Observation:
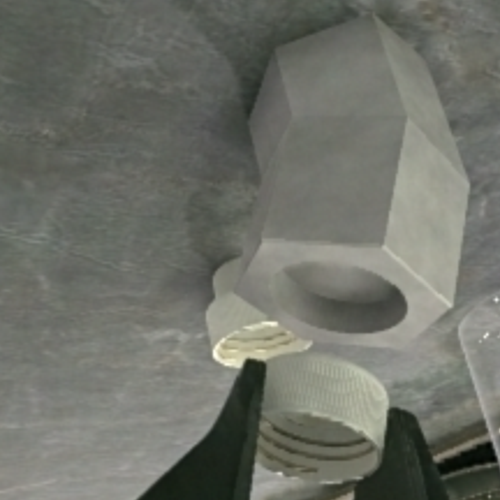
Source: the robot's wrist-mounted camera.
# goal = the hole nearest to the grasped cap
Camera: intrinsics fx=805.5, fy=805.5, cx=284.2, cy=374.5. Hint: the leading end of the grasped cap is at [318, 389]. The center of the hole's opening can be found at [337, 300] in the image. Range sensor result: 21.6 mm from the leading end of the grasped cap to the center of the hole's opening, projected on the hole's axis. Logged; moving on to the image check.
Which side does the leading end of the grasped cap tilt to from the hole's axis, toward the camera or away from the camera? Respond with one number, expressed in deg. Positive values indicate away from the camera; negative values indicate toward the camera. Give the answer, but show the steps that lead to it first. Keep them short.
If it were straight, the grasped cap would be seen about 67° from end-on
It's seen about 59° from end-on
Its tail end leans 67 - 59 = 8° toward the camera, so its leading end points away from the camera
=> +8
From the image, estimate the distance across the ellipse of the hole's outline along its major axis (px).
140 px
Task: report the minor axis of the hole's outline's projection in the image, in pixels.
68 px
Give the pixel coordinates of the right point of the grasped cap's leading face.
[387, 402]
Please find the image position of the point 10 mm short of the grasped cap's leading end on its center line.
[310, 431]
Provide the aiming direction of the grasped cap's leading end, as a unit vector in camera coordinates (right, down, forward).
[0.18, -0.83, 0.53]
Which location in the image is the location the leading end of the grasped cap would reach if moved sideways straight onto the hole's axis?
[319, 389]
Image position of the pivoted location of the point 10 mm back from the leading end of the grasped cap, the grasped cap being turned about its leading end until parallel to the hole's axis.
[309, 434]
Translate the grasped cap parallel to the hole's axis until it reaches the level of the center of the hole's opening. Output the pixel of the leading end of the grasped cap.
[336, 300]
